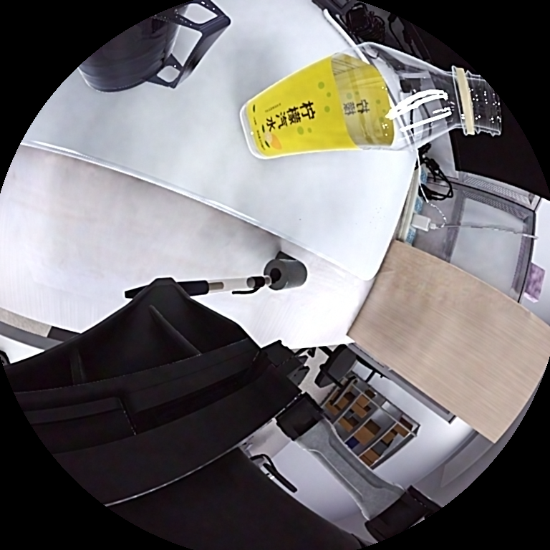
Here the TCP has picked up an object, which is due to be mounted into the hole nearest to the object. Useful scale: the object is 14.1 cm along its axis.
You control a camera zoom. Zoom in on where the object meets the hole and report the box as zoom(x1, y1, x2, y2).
zoom(210, 250, 310, 350)
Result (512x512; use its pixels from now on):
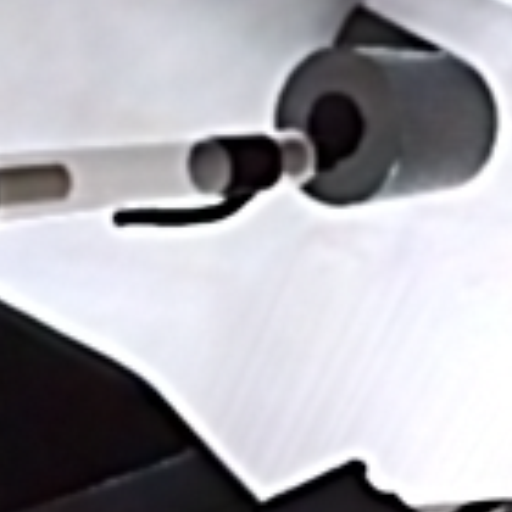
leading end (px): x=326, y=155
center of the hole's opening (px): x=334, y=127
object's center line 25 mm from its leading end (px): x=242, y=163
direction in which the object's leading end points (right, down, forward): [0.60, -0.04, 0.80]
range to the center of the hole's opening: 21.1 cm
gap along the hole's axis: 8 mm
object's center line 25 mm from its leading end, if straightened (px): x=244, y=162
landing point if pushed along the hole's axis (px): x=347, y=153
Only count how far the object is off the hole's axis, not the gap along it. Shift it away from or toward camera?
Away
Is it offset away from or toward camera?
Toward
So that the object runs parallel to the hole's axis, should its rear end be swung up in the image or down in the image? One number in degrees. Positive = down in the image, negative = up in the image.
-0.2
